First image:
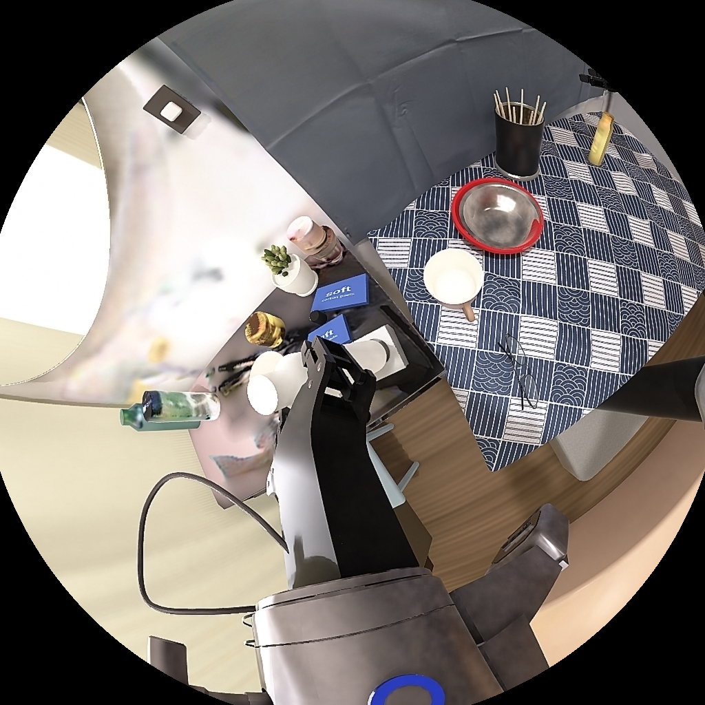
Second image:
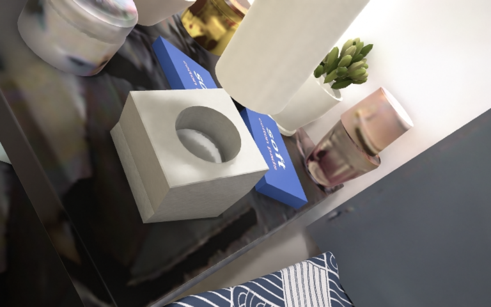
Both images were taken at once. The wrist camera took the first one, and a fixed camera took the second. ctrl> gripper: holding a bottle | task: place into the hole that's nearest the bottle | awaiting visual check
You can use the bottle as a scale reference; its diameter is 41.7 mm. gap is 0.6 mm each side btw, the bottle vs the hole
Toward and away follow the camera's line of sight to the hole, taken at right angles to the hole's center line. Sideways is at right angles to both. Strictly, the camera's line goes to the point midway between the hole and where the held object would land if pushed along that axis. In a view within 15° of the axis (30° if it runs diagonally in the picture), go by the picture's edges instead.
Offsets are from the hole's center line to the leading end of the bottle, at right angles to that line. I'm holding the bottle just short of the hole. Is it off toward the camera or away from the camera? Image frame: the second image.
It's off toward the camera.
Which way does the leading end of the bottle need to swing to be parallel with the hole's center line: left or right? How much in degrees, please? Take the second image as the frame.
right, 1°
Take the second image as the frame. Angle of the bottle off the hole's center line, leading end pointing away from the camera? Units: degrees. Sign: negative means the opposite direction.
-6
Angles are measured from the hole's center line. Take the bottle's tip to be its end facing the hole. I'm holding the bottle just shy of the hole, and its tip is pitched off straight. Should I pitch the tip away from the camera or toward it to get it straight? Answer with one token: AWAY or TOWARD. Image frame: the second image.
AWAY
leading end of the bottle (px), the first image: (370, 356)
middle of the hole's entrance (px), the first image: (375, 353)
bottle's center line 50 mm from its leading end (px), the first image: (356, 361)
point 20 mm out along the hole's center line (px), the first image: (372, 355)
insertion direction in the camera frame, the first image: [0.28, -0.16, 0.95]
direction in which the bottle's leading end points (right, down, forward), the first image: [0.37, -0.10, 0.92]
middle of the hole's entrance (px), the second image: (209, 133)
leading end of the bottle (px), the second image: (251, 85)
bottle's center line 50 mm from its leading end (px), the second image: (307, 4)
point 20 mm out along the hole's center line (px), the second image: (222, 112)
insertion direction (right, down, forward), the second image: [-0.44, 0.57, 0.69]
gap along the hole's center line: 48.0 mm
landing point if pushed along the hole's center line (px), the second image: (215, 139)
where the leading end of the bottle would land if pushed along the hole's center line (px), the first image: (377, 350)
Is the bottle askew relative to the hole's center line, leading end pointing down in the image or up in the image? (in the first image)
down
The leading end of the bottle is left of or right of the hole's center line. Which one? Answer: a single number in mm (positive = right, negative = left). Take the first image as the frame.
3.5
